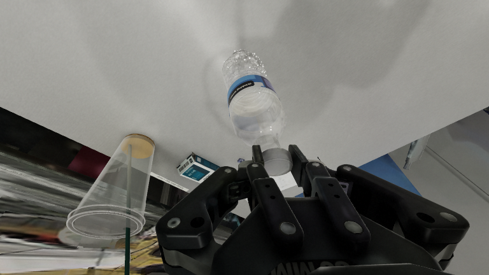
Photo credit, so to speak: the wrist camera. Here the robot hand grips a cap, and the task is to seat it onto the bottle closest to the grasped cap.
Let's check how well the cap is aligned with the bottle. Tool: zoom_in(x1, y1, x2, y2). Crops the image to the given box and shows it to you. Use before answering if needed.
zoom_in(230, 100, 330, 200)
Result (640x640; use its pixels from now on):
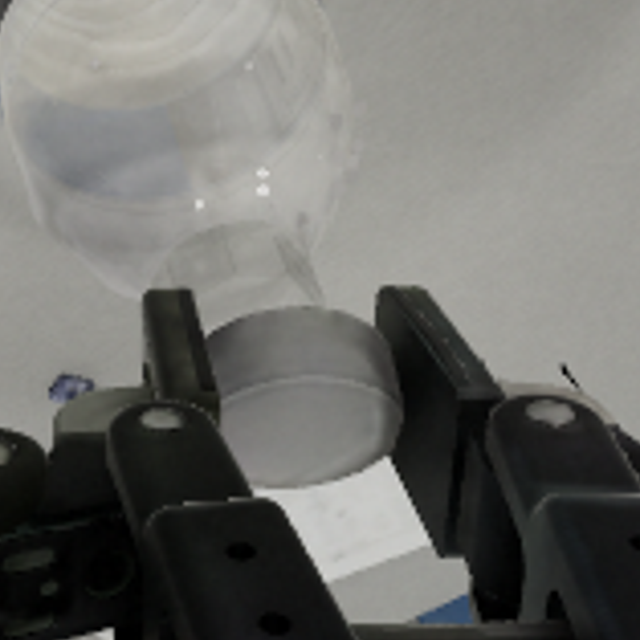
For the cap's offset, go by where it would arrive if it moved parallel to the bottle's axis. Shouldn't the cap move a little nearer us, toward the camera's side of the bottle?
Yes
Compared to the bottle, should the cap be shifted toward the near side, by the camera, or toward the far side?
Toward the near side, 2.5 mm.
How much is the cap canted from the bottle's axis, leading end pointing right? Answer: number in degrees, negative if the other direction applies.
+8
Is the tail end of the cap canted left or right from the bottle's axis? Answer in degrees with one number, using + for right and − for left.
-8
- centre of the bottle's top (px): [245, 325]
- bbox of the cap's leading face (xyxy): [182, 302, 390, 422]
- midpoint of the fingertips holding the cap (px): [280, 348]
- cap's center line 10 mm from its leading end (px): [295, 426]
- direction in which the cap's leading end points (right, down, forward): [-0.02, -0.76, 0.65]
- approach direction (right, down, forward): [-0.14, -0.67, 0.73]
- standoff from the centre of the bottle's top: 7.5 mm
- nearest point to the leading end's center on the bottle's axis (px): [257, 363]
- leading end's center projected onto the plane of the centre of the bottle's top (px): [272, 328]
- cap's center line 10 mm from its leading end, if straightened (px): [304, 421]
